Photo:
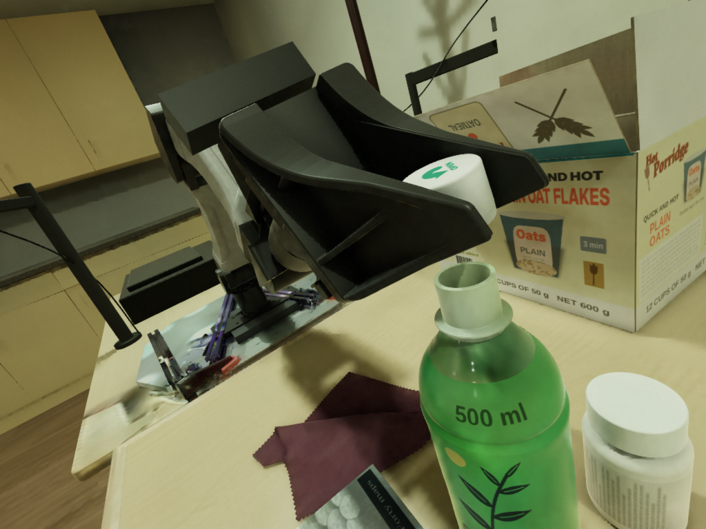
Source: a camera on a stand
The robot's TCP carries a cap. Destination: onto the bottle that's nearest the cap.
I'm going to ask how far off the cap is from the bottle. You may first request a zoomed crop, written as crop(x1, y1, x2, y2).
crop(350, 130, 580, 360)
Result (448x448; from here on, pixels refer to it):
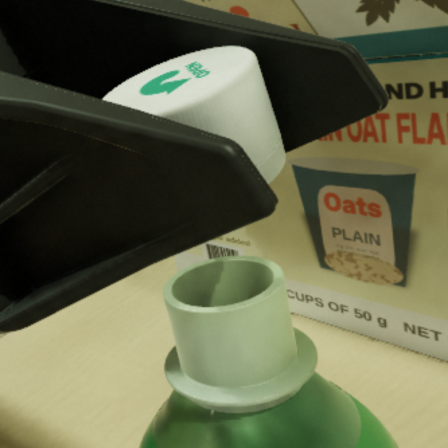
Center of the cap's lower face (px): [201, 178]
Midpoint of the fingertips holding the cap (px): [317, 117]
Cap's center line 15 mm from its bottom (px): [178, 108]
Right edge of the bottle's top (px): [283, 270]
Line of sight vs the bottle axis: 63 deg
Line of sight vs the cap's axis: 65 deg
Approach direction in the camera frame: [0.30, 0.89, 0.35]
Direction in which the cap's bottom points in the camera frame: [0.41, 0.80, 0.43]
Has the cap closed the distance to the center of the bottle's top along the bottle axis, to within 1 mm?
No
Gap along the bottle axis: 25 mm
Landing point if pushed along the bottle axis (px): [224, 290]
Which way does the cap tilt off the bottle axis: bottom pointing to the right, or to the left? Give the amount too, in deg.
5 deg right
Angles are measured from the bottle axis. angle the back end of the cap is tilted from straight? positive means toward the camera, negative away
+7°
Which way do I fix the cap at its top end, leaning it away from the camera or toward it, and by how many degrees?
Away from the camera, 7°
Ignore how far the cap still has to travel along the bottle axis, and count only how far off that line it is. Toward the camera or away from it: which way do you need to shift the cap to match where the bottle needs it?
Away
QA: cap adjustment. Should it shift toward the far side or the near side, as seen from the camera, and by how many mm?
Far side, 5 mm
